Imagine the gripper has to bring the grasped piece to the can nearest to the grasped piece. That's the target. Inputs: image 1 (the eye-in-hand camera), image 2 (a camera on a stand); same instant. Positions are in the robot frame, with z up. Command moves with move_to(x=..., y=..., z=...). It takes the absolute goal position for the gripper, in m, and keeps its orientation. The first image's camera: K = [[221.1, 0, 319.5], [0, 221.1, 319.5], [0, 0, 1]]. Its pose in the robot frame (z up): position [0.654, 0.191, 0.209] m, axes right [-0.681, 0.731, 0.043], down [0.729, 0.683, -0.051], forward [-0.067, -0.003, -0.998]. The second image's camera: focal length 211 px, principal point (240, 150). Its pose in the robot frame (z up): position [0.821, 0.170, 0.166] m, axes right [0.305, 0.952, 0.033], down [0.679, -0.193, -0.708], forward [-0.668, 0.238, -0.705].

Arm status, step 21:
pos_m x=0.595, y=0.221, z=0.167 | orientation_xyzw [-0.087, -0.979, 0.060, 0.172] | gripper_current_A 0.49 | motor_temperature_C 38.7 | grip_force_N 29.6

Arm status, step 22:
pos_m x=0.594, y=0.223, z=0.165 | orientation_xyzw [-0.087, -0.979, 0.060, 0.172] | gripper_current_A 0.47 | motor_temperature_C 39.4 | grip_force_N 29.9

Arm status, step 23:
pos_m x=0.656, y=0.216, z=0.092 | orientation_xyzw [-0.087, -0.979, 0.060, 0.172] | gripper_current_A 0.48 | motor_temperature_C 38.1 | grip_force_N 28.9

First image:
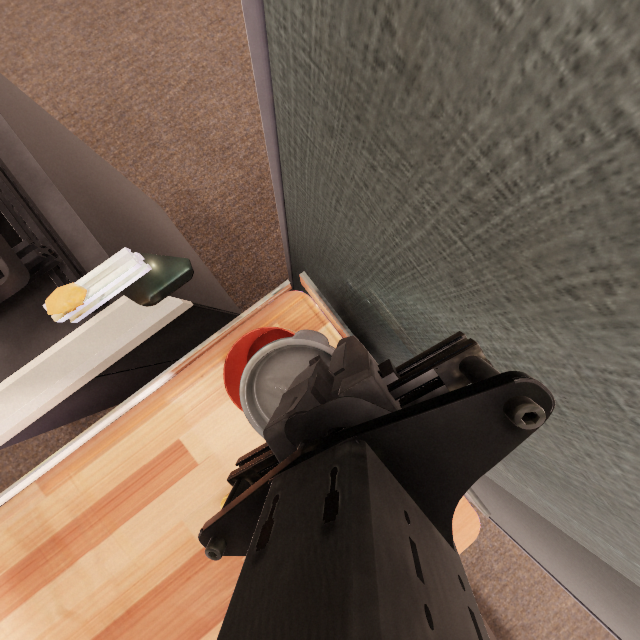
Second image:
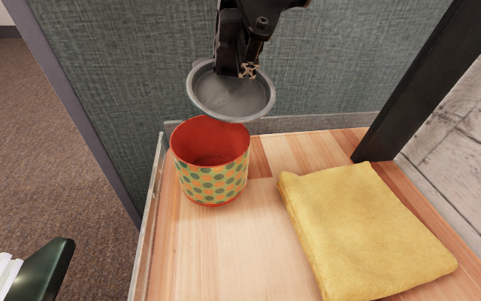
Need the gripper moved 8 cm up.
move_to(x=0.656, y=0.216, z=0.172)
